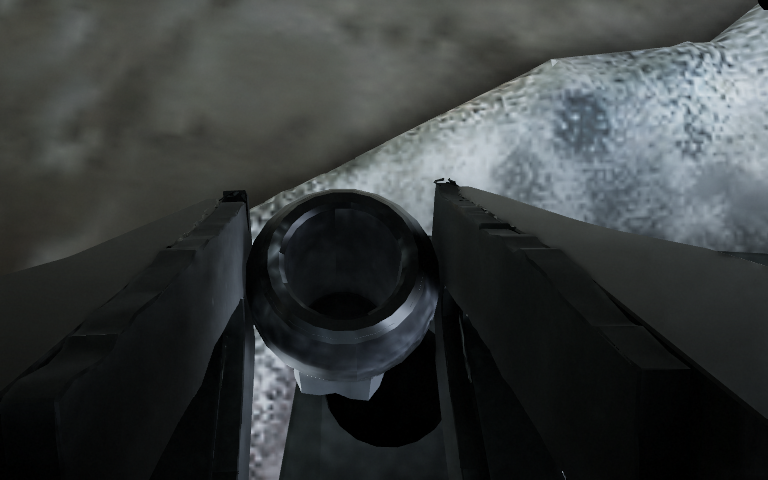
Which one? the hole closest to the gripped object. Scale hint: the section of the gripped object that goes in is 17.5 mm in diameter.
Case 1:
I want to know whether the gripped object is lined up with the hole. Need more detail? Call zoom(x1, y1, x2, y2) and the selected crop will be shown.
zoom(150, 130, 500, 480)
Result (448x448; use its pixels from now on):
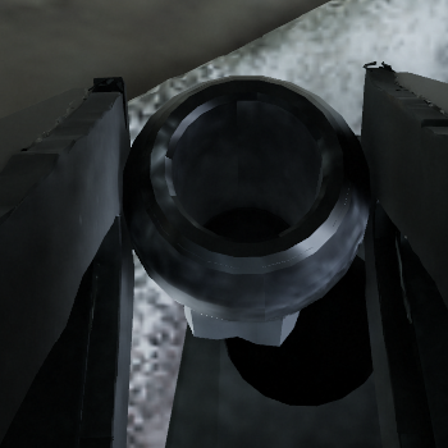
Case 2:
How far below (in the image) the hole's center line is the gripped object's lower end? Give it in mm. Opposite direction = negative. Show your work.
Leading end at [246, 272], hole at [305, 319]
Gap along the axis ≈ 6.5 mm
Pushed straight in, it lands at [246, 280]
Its miss has a component of 39.1 px up in the image
Scale that way ≈ 9.11 px/mm
Offset = 39.1 / 9.11 = 4.3 mm
Answer: -4.3
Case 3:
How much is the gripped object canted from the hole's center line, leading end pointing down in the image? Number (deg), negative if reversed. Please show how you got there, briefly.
Leading end at [246, 272]
20 mm back along its center line: [246, 202]
If it were straight, that would be at [244, 240]
The difference has a component of 39.0 px up in the image
At about 11.15 px/mm, that's 39.0 / 11.15 = 3.5 mm
Its top leans asin(3.5 / 20) = 10° that way, so its leading end points down in the image
Answer: 10
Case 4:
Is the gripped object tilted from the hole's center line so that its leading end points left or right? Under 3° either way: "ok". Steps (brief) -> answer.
Leading end at [246, 272]
20 mm back along its center line: [246, 202]
If it were straight, that would be at [244, 240]
The difference has a component of 1.9 px right
At about 11.32 px/mm, that's 1.9 / 11.32 = 0.2 mm
Its top leans asin(0.2 / 20) = 1° that way, so its leading end points left
Answer: ok
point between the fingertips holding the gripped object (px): [245, 138]
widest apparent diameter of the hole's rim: 170 px
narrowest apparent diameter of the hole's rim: 167 px
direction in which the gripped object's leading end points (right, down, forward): [-0.05, 0.42, 0.91]
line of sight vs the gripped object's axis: 18°
